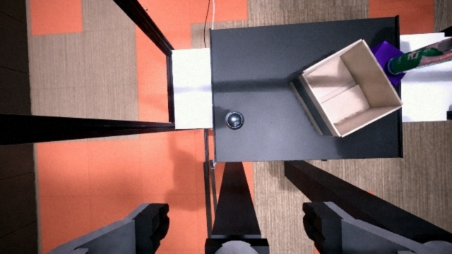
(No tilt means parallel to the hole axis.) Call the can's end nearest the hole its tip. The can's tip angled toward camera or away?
toward
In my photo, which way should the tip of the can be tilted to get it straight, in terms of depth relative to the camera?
Away from the camera
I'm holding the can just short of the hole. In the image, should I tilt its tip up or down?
Down
